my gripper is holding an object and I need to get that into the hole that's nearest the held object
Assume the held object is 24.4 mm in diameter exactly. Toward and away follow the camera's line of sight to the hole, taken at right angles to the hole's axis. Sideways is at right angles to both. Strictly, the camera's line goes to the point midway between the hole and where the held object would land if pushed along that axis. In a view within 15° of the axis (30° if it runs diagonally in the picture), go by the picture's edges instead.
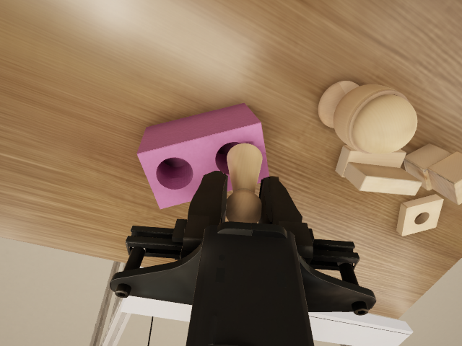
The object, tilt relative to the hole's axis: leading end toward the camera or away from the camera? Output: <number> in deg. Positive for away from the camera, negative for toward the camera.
-2
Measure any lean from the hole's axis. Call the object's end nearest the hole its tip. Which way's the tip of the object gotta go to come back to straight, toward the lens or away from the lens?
Away
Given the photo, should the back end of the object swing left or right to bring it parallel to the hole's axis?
Right
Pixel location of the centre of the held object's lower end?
(244, 158)
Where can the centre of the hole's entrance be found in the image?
(233, 158)
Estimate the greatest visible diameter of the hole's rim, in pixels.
36 px
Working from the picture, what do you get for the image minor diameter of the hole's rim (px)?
32 px
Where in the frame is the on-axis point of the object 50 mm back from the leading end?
(243, 208)
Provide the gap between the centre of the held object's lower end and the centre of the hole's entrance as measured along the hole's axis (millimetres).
4 mm
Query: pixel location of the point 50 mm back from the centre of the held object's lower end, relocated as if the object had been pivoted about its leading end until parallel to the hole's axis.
(264, 198)
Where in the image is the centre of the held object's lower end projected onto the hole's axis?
(234, 161)
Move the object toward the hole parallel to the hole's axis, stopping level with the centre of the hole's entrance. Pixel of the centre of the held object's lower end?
(243, 156)
